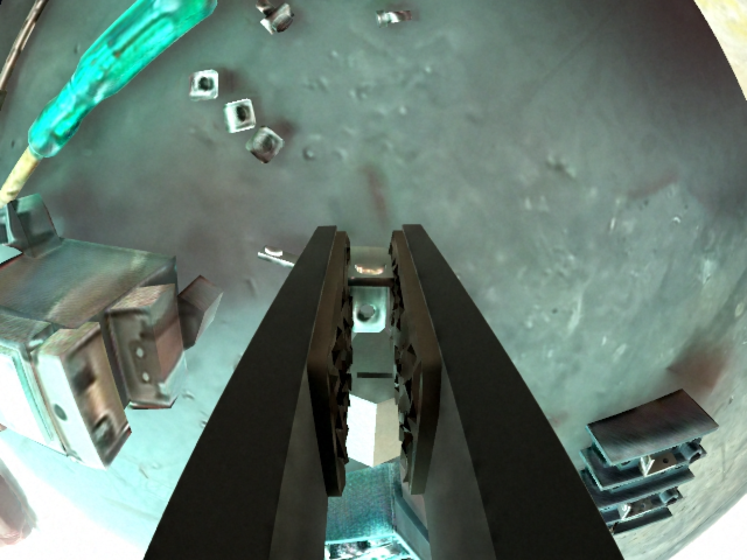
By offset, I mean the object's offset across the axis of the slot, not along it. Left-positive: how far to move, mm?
-3 mm

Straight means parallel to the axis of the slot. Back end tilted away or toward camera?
toward

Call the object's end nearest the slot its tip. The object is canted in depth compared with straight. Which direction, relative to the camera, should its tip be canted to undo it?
Toward the camera

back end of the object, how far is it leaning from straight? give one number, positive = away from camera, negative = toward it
-8°
